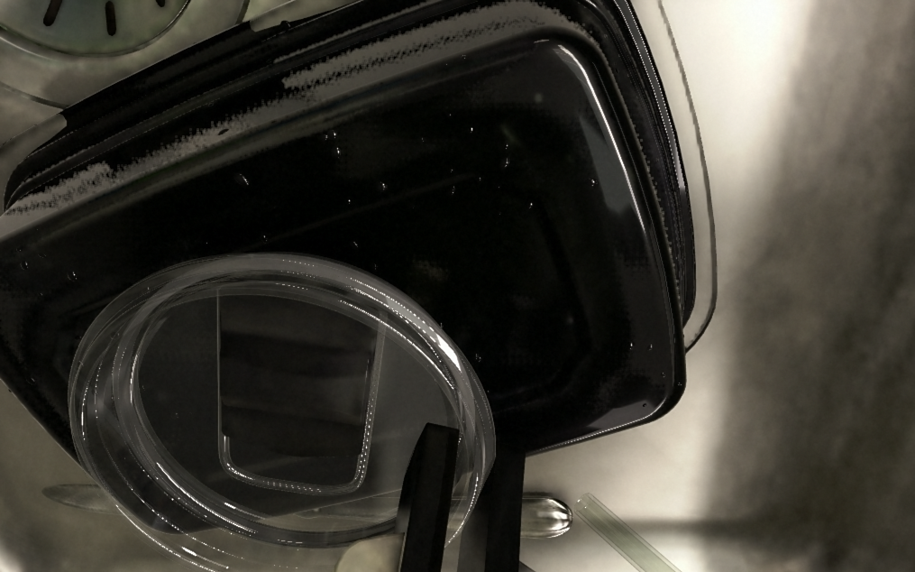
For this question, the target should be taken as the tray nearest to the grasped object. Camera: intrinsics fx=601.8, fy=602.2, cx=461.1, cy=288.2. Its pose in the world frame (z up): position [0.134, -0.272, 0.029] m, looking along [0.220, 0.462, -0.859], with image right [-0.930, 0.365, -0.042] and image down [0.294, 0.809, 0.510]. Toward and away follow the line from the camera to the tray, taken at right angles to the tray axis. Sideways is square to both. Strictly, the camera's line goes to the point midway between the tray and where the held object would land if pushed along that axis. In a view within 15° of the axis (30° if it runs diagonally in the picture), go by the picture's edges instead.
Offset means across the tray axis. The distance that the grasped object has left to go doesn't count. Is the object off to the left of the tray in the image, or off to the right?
It's off to the right.
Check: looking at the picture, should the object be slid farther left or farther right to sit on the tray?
Farther left
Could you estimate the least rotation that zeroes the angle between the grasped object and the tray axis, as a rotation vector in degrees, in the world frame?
[-3, 2, 0]
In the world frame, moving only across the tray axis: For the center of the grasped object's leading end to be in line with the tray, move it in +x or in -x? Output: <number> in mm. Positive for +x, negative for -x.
1
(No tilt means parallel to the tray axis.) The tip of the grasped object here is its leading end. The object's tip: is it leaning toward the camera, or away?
away
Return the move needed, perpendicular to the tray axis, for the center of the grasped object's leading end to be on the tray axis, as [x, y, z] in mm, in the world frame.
[1.1, -0.7, 0.0]
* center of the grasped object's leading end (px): (302, 406)
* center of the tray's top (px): (316, 356)
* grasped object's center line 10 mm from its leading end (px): (290, 435)
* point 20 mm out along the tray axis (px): (295, 408)
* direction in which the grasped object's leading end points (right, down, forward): [0.03, -0.46, 0.89]
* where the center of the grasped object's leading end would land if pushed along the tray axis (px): (321, 357)
